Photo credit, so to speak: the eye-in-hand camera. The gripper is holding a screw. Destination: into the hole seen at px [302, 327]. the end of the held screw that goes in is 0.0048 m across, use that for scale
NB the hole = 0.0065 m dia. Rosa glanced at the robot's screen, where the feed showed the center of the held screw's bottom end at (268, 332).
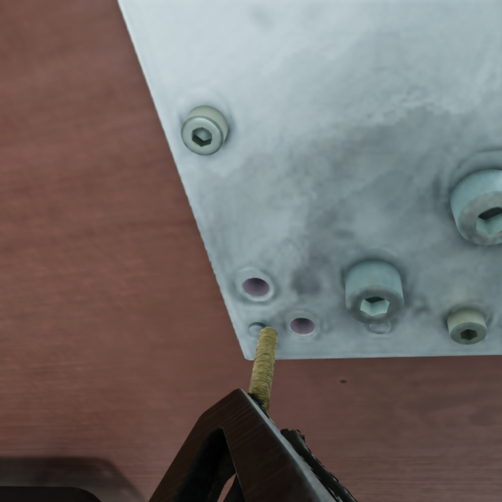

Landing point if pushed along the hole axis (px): (270, 321)
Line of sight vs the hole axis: 49.5°

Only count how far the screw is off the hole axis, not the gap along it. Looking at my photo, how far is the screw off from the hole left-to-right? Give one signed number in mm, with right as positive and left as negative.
-9 mm

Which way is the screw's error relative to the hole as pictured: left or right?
Left
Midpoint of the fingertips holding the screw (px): (248, 431)
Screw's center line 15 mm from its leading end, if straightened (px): (262, 381)

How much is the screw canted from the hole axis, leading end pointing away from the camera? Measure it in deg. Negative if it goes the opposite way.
12.1
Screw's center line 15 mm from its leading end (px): (262, 372)
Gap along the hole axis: 4 mm
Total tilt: 12.1°
